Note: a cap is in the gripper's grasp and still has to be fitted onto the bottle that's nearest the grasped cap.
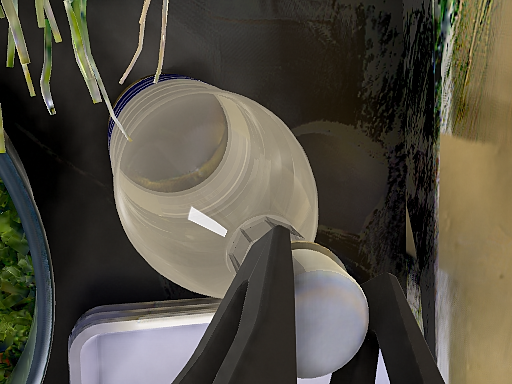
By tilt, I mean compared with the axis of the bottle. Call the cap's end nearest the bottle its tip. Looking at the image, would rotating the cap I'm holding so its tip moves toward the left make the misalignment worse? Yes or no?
No

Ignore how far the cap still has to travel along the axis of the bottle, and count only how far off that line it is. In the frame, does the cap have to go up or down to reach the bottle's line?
It has to go down in the frame.

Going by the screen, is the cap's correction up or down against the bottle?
The correction is down on the screen.

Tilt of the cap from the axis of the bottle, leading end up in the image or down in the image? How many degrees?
3° down

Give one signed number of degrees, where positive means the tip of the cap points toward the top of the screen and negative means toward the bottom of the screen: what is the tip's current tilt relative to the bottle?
-3

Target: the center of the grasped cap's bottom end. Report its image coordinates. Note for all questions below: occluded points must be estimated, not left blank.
(293, 297)

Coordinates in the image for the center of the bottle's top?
(276, 267)

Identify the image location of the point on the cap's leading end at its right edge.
(349, 291)

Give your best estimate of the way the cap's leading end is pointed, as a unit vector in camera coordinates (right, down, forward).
[-0.22, -0.21, 0.95]

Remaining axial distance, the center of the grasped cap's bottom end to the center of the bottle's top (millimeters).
26.5 mm

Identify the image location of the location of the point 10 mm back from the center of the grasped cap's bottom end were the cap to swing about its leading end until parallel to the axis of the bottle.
(306, 313)

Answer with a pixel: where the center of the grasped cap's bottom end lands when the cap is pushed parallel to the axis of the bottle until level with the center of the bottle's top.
(266, 262)
